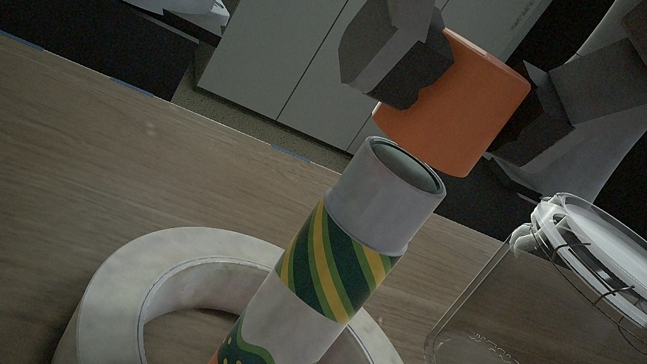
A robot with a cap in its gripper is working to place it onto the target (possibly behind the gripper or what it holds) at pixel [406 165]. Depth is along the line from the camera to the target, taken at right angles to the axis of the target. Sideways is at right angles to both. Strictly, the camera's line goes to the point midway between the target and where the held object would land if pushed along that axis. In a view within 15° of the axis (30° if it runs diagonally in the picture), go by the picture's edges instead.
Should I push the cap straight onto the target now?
Not yet. Shift the cap 0.7 mm right and 6.0 mm to the far side. Then slide it straight on.
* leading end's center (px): [419, 142]
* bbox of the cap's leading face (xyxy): [371, 110, 467, 177]
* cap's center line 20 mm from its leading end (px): [470, 69]
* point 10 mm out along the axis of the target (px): [430, 133]
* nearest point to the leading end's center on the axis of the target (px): [426, 139]
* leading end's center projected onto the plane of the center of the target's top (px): [399, 169]
